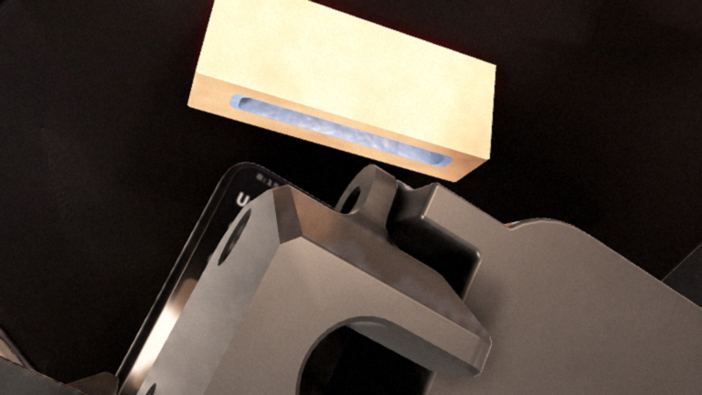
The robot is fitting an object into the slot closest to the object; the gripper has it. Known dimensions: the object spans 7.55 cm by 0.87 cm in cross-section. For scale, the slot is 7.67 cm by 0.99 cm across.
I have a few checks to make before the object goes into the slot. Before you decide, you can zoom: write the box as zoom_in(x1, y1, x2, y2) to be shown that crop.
zoom_in(170, 0, 560, 390)
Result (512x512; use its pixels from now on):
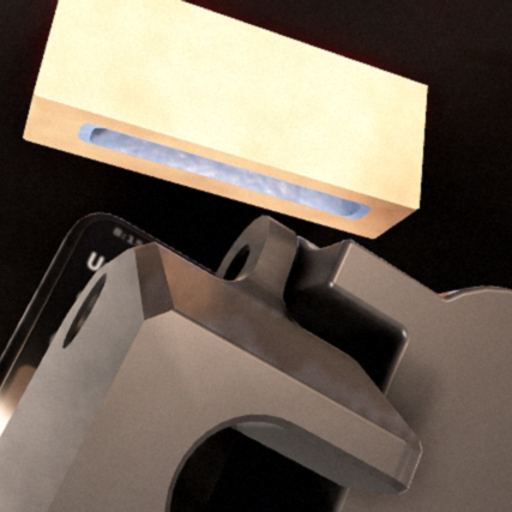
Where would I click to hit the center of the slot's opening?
(229, 174)
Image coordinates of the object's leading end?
(212, 277)
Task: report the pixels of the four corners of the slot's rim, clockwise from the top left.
(94, 125), (364, 205), (348, 217), (87, 142)
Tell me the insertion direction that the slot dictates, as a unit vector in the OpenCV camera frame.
[0.14, -0.92, 0.37]
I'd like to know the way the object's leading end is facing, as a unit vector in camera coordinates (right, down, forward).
[0.31, -0.80, 0.52]
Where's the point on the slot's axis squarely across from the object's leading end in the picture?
(213, 277)
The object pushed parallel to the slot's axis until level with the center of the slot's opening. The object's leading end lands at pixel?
(229, 174)
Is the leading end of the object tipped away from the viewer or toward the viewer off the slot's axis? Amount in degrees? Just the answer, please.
away, 10°
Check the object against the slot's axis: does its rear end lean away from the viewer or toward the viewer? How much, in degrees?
toward, 10°
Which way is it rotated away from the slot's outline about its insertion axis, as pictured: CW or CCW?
CW
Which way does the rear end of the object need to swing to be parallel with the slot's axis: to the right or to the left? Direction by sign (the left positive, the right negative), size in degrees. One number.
-11
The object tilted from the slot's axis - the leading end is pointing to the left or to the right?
right
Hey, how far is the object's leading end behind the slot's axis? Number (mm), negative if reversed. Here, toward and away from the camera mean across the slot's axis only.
0
